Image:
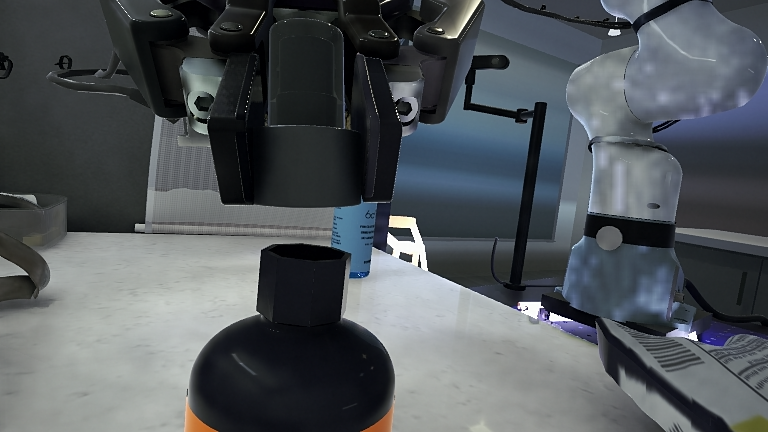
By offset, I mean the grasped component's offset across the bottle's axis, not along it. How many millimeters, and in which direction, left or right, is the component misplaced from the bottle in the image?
1.1 mm, left
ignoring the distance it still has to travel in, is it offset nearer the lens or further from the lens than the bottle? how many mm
further from the lens, 4.5 mm
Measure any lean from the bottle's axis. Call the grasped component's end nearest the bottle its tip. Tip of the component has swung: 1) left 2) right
2
